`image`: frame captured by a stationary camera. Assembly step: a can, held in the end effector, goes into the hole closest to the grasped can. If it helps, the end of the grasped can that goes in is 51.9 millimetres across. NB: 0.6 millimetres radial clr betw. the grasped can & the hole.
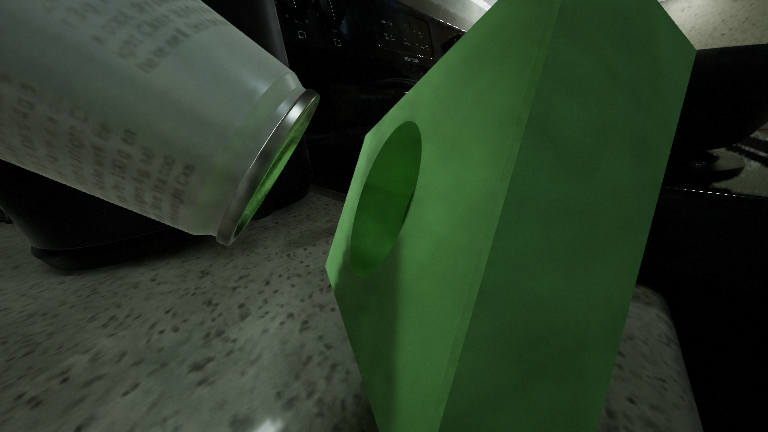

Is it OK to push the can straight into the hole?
Not yet. Swing the can's tail end 12.7° toward the bottom of the picture and 3.5° to the far side, pivoting on its leading end. Move the can 0.0019 m toward the top of the picture and 0.0028 m to the near side. Then slide it straight in.
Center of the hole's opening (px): x=377, y=198
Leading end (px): x=277, y=170
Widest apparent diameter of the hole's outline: 164 px
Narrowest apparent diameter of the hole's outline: 50 px
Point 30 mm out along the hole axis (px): x=286, y=166
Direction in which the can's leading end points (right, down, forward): [0.78, 0.47, 0.40]
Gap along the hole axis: 0.0324 m
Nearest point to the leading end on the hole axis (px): x=277, y=163
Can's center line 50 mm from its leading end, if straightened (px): x=48, y=93
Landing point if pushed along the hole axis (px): x=373, y=202
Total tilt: 13.1°
